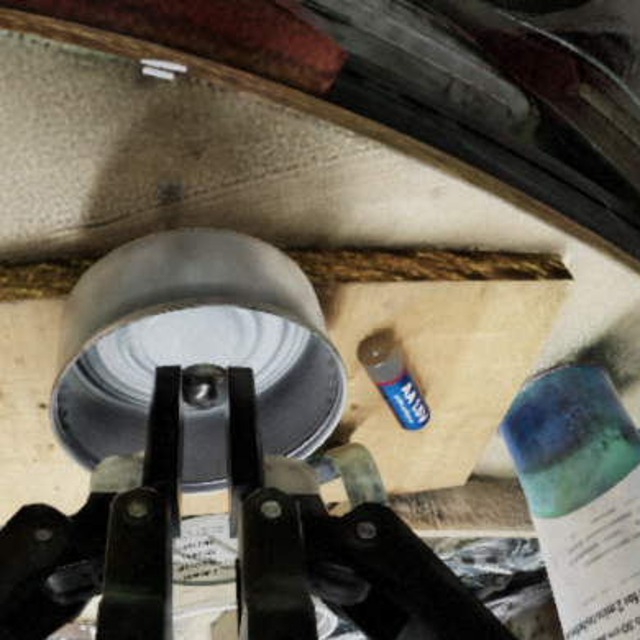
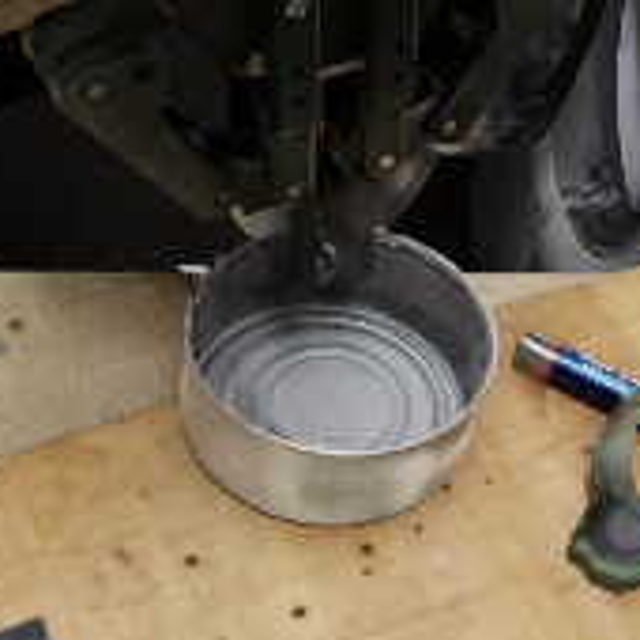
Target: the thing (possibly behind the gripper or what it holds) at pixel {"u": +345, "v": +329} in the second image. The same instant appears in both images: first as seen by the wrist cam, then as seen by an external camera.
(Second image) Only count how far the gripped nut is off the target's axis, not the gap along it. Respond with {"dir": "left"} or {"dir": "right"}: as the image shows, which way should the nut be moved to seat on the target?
{"dir": "right"}
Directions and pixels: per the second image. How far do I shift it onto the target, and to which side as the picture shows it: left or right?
11.3 mm to the right
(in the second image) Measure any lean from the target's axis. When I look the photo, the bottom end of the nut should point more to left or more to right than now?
left
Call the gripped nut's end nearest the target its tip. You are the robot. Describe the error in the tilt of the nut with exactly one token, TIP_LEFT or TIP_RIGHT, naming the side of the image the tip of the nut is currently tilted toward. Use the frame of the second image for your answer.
TIP_RIGHT
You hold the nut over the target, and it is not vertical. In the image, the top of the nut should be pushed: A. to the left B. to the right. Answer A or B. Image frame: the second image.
B
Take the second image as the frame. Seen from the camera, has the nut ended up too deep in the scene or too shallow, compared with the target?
Too deep
